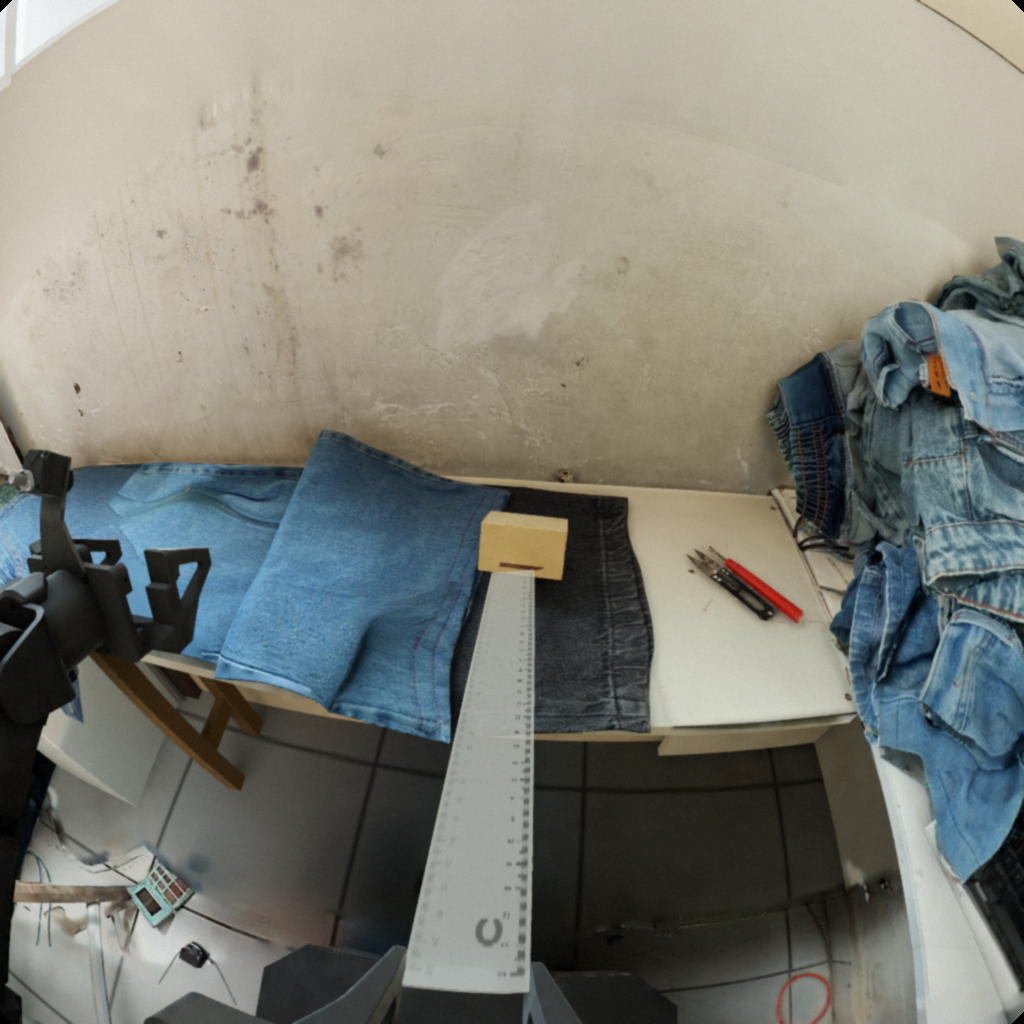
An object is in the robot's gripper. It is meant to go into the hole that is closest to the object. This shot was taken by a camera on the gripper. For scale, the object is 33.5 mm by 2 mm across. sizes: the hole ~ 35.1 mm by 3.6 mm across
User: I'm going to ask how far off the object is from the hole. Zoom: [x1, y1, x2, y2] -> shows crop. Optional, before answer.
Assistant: [450, 530, 570, 650]
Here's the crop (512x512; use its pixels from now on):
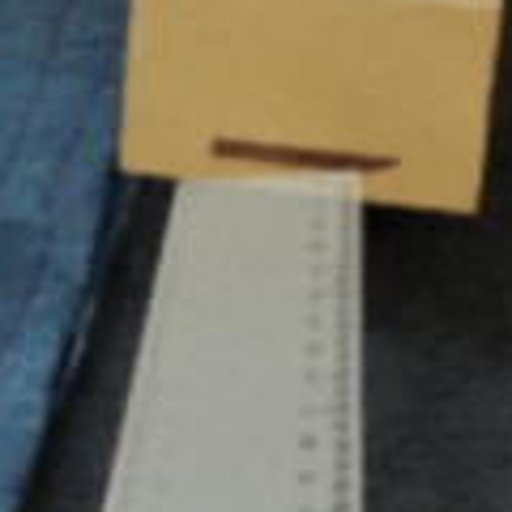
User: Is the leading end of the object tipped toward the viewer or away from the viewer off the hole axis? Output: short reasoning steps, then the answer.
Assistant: Leading end at (269, 180)
50 mm back along its center line: (257, 290)
If it were straight, that would be at (234, 274)
The difference has a component of 8.1 px away from the viewer
At about 5.73 px/mm, that's 8.1 / 5.73 = 1.4 mm
Its rear end leans asin(1.4 / 50) = 2° that way, so its leading end points toward the viewer
=> Toward
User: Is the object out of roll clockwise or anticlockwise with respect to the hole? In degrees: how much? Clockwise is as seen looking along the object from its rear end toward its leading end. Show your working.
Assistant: Across its leading end, its midline runs from (178, 186) to (360, 174)
Matched to the hole, that would run from (178, 171) to (360, 189)
So it's rolled about 10° anticlockwise
=> 10° anticlockwise
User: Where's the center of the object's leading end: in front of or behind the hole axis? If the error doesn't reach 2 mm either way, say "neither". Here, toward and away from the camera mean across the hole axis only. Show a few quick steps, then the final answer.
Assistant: Leading end at (269, 180), hole at (304, 157)
Gap along the axis ≈ 4.0 mm
Pushed straight in, it lands at (271, 173)
Its miss has a component of 25.9 px away from the viewer
Scale that way ≈ 5.12 px/mm
Offset = 25.9 / 5.12 = 5.1 mm
=> Behind
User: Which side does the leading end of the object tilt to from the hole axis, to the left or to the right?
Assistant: Left
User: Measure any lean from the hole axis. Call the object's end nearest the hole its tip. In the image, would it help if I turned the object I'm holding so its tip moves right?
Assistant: Yes
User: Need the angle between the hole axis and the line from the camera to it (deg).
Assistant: 18
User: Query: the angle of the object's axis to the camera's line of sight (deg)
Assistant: 21
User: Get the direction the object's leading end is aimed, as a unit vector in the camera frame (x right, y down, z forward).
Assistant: [0.04, -0.24, 0.97]
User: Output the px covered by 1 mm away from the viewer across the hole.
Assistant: 5.1
